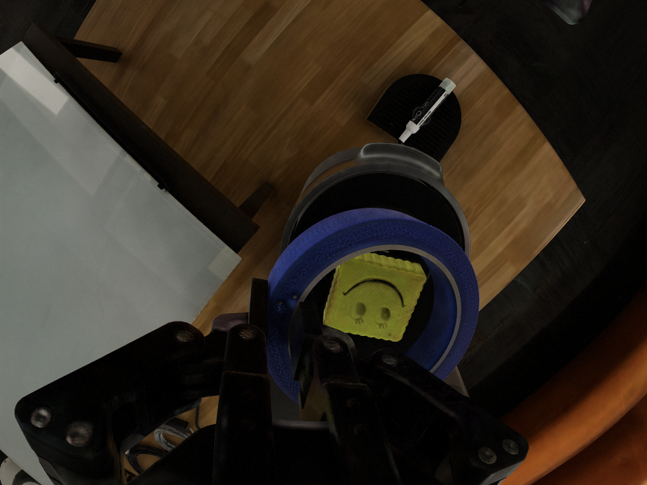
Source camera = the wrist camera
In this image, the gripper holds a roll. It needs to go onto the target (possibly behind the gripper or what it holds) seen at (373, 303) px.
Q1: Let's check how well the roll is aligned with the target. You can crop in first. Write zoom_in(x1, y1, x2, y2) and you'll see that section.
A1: zoom_in(160, 155, 490, 485)
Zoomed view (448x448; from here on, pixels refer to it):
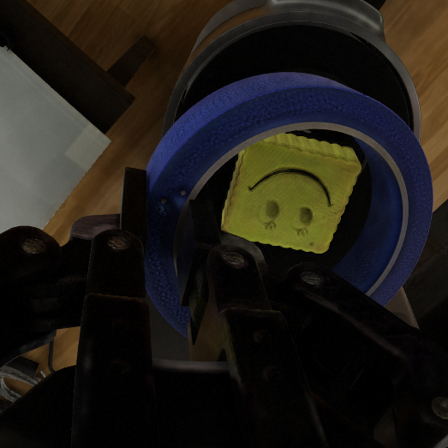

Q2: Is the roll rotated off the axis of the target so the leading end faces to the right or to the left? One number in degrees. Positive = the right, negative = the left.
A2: -12.7

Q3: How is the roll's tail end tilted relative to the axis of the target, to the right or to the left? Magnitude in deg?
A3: 12.7 degrees right

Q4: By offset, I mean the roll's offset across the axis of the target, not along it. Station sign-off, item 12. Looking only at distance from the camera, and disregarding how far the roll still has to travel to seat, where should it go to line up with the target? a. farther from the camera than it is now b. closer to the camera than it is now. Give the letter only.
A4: a

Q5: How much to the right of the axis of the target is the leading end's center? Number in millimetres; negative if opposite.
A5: -5.0

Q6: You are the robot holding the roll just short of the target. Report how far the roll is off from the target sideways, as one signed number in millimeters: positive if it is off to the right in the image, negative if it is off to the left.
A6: -5.0 mm

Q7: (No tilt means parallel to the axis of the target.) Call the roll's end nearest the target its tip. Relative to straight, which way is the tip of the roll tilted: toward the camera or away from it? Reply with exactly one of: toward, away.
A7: away

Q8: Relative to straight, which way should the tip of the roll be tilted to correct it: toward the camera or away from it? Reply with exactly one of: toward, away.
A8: toward
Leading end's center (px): [278, 211]
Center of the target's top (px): [290, 201]
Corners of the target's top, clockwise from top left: [246, 135], [365, 162], [326, 256], [218, 236]
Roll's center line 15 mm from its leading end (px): [290, 230]
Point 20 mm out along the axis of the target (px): [294, 228]
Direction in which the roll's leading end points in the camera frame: [-0.17, -0.26, 0.95]
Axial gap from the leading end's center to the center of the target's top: 24.5 mm
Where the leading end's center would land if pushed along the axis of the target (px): [274, 179]
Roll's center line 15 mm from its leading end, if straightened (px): [281, 234]
